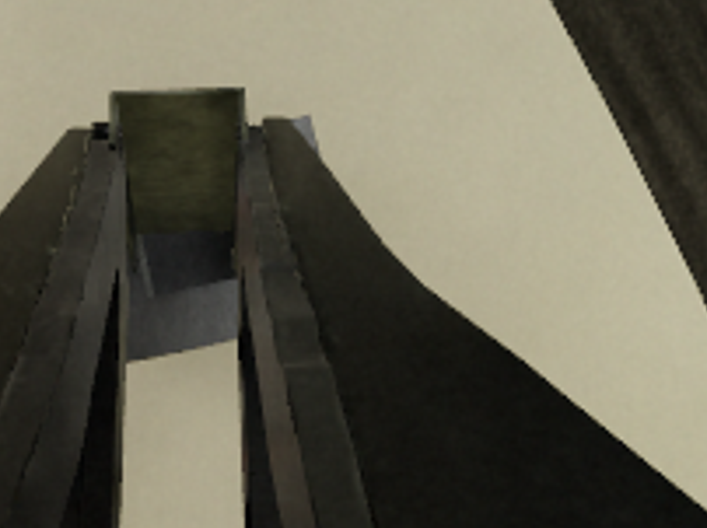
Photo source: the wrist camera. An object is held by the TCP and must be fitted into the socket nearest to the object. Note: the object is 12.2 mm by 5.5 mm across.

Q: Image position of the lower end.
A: [185, 250]
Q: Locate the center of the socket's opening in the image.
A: [203, 247]
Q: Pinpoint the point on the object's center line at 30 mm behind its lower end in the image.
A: [178, 135]
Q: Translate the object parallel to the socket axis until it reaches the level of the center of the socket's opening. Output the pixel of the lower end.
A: [185, 252]
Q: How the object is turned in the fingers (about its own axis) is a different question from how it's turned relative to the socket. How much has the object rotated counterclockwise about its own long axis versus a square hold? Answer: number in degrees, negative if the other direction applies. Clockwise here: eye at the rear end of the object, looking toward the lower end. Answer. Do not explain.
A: +1.2
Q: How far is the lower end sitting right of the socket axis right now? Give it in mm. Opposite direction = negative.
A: -2
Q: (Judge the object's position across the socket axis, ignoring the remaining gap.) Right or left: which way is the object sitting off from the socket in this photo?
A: left
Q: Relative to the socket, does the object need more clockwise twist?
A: No.
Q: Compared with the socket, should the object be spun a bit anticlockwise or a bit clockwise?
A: anticlockwise
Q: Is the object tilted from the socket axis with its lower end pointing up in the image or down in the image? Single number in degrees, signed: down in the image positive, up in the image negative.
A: +18.5
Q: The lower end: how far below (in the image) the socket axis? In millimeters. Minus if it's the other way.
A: 0
